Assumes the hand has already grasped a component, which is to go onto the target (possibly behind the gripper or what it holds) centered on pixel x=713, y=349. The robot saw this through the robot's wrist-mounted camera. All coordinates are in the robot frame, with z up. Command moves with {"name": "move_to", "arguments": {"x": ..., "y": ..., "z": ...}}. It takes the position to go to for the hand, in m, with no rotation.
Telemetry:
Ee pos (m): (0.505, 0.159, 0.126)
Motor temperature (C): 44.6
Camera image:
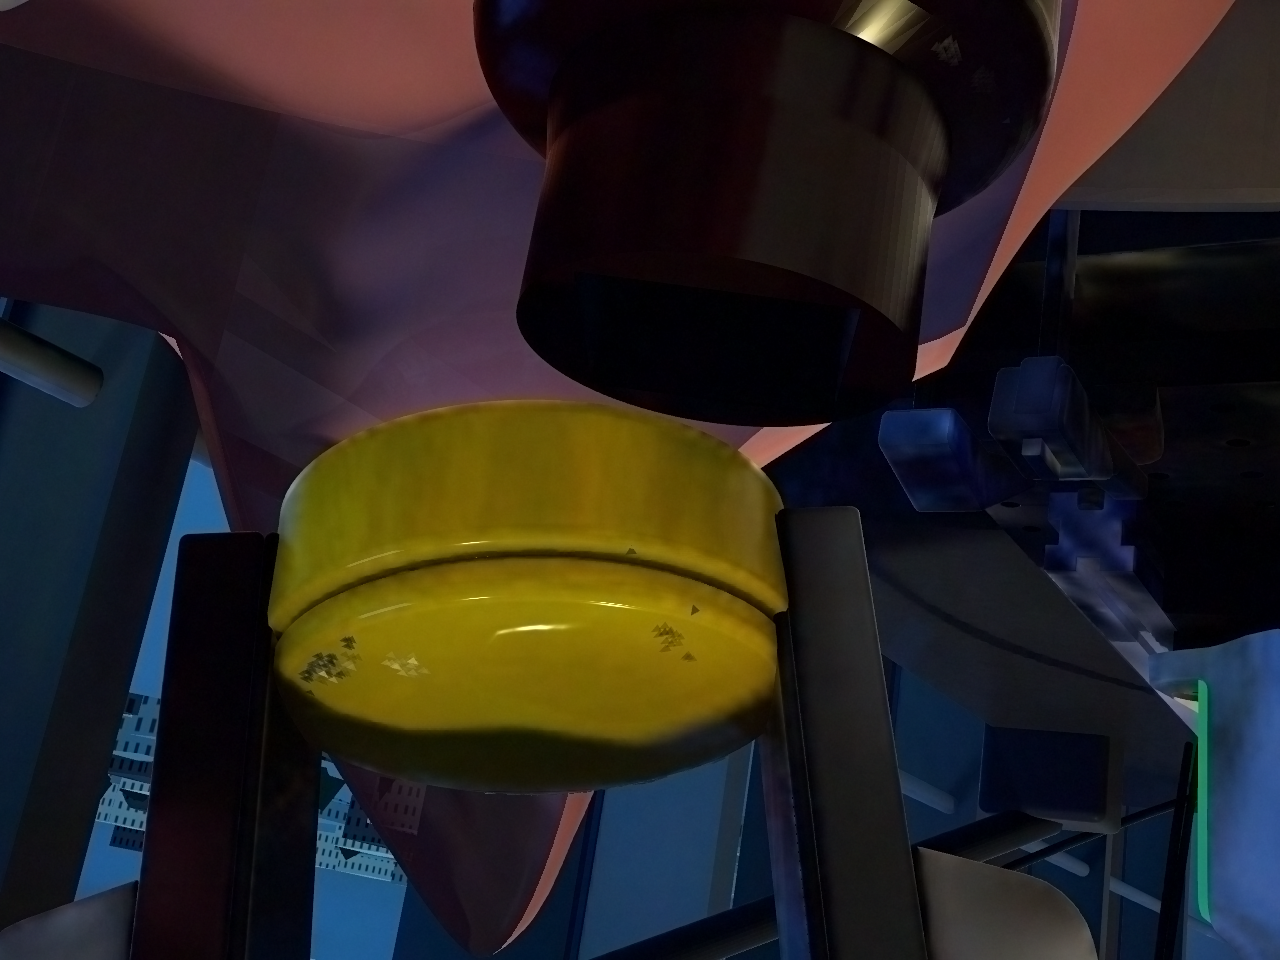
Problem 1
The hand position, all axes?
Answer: (0.505, 0.159, 0.126)

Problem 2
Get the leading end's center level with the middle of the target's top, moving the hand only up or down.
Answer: {"name": "move_to", "arguments": {"x": 0.505, "y": 0.159, "z": 0.110}}
